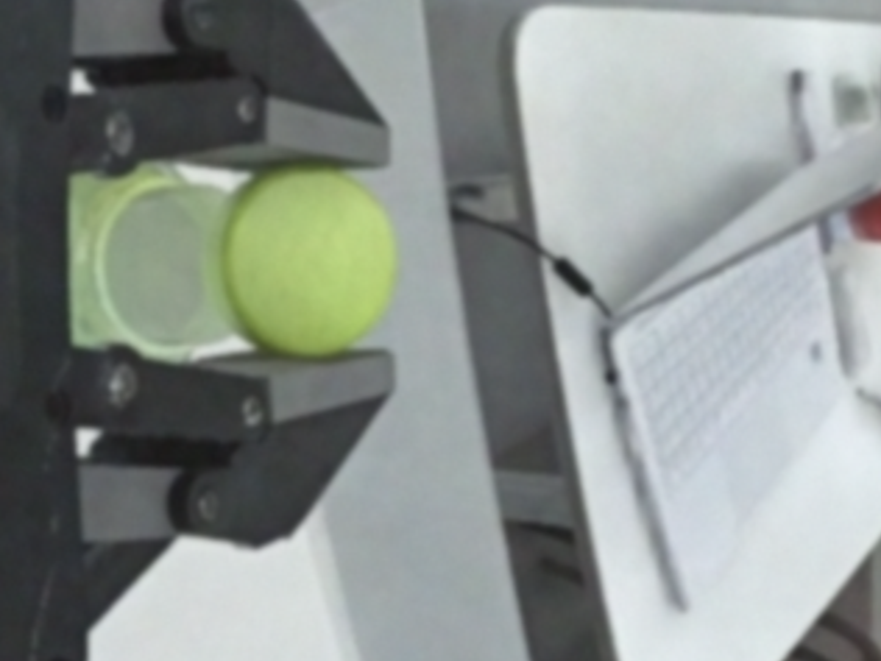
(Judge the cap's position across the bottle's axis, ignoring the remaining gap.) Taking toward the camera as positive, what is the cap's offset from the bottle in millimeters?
-12 mm
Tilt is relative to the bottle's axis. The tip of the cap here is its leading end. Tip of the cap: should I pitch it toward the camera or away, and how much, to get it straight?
Toward, 21°
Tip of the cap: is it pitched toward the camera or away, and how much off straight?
Away, 21°
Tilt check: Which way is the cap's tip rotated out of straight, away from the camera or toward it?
The tip is rotated 21° away from the camera.
